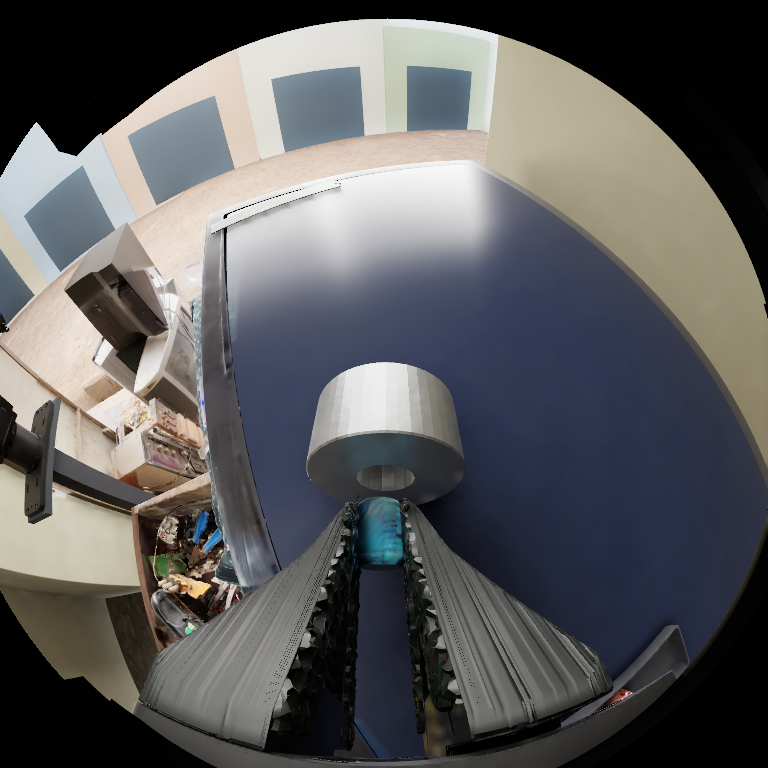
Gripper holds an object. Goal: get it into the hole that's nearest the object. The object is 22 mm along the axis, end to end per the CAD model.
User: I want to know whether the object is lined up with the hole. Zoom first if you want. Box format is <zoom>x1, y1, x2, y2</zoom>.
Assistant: <zoom>280, 400, 450, 570</zoom>
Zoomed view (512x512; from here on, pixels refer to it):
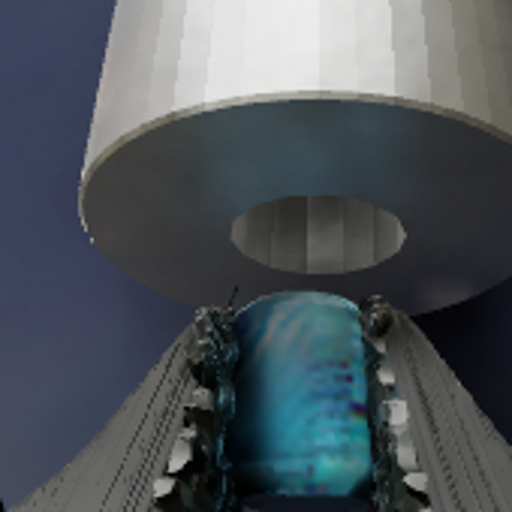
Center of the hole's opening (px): (317, 237)
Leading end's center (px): (302, 313)
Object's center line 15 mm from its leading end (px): (301, 440)
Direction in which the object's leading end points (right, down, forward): [0.00, -0.69, 0.72]
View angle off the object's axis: 66°
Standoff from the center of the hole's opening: 10.8 mm
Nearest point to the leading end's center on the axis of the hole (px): (317, 320)
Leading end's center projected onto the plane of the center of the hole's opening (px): (304, 230)
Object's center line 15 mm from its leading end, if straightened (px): (300, 441)
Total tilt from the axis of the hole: 1°
